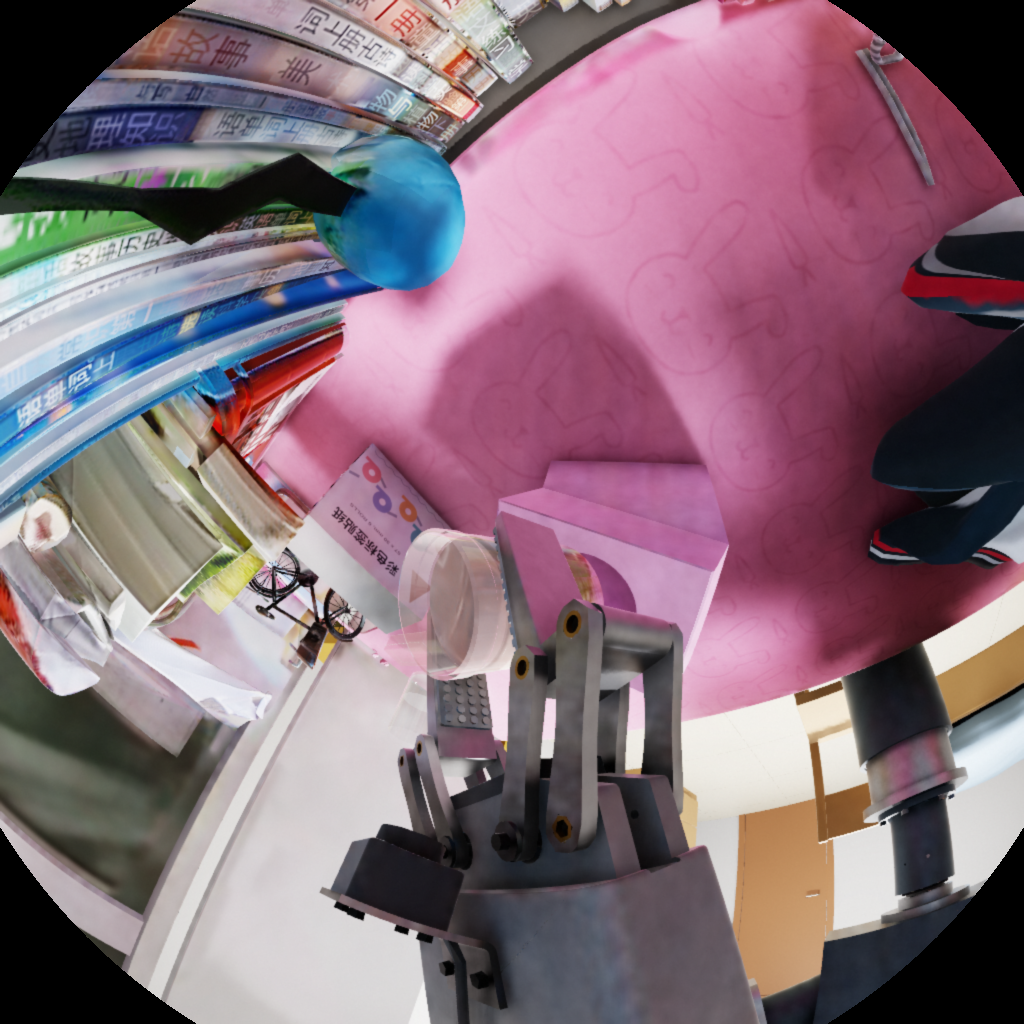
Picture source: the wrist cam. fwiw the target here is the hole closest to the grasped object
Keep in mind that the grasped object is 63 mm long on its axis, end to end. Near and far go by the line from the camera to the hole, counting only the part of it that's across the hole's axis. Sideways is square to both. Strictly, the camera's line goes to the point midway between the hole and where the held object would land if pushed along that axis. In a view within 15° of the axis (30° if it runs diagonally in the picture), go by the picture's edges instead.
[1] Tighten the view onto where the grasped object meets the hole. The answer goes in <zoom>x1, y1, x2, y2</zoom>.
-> <zoom>350, 420, 740, 810</zoom>
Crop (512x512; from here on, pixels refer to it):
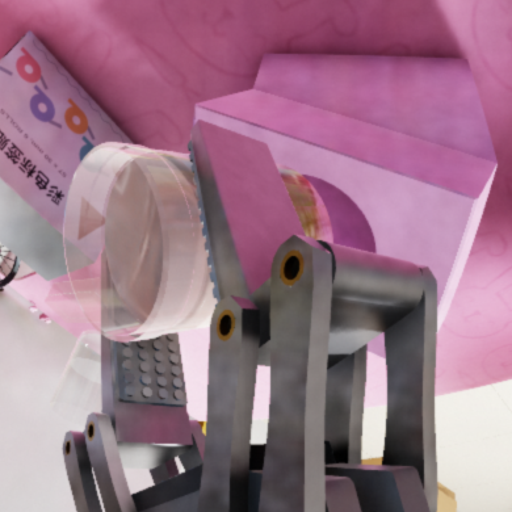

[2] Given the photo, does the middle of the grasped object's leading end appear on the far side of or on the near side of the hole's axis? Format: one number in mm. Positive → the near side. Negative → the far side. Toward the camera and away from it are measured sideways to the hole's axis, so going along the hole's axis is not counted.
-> 8.0

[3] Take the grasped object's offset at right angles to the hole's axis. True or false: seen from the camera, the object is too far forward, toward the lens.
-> True

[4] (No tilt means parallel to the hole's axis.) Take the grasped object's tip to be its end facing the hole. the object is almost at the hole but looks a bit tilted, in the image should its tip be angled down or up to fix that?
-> its tip should be angled up.

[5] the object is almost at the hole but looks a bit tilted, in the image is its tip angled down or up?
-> its tip is angled down.
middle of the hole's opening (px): (307, 240)
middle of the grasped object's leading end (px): (270, 237)
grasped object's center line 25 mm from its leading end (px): (214, 239)
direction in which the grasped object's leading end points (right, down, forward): [0.76, 0.12, 0.63]
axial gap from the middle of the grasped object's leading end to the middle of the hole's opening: 26.8 mm
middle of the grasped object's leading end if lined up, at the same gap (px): (270, 268)
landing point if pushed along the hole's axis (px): (307, 212)
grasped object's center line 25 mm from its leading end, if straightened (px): (227, 266)
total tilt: 22°
